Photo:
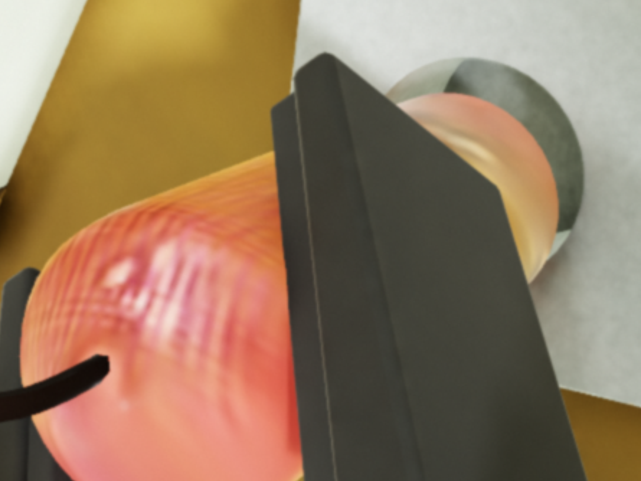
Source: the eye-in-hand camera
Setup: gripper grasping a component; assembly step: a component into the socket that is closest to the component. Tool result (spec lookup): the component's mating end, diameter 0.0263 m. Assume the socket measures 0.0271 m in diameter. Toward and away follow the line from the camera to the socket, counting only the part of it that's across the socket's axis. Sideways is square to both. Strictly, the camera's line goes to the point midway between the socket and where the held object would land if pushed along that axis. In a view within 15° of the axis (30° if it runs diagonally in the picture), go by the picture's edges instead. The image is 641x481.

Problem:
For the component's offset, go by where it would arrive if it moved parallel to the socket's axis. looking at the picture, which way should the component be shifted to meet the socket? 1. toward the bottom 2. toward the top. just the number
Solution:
2

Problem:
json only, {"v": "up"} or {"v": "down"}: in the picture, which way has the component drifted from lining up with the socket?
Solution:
{"v": "down"}

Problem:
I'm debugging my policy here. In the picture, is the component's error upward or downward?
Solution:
Downward

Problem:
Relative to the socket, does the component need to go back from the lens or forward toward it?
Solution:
Forward toward the lens, 4 mm.
